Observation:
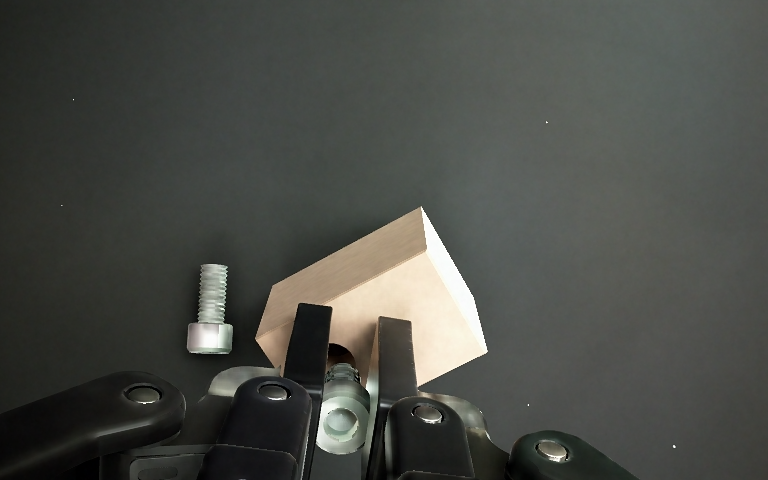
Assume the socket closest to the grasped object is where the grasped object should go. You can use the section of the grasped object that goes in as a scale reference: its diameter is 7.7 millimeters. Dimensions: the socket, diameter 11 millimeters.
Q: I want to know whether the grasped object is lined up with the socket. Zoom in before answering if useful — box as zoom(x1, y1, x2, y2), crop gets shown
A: zoom(220, 310, 390, 480)
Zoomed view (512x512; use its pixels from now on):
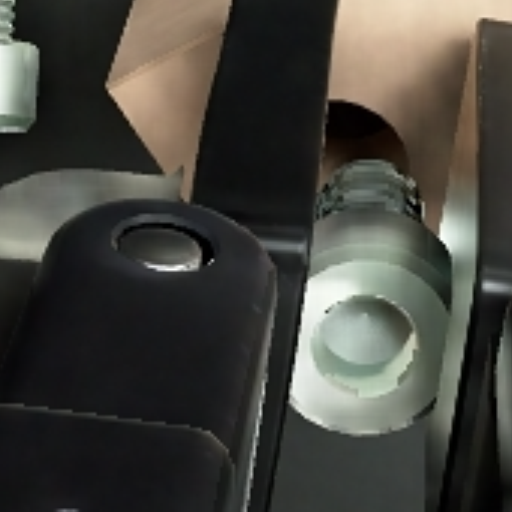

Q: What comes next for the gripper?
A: Tilt the grasped object's back end 11 degrees to the far side, pivoting on its leading end. Shift the grasped object 3.0 mm left and 1.8 mm to the near side. Then guide it straight in.

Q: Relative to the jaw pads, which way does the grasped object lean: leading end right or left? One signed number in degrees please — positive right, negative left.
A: 0

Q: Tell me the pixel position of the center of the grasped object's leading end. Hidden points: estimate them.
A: x=369, y=211

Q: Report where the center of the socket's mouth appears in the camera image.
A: x=332, y=168

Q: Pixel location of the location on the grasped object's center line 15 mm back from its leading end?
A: x=367, y=287

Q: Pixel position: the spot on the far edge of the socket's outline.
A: x=325, y=235

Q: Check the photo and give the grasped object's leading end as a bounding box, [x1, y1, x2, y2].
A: [315, 159, 423, 262]

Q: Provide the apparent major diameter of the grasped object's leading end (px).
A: 109

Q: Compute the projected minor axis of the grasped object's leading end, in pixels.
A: 103

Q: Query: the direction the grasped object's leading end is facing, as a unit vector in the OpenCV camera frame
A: [-0.04, -0.16, 0.99]

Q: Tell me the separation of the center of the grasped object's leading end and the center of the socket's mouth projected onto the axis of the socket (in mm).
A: 2.3

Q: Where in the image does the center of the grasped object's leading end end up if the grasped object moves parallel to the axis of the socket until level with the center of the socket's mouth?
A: x=370, y=195
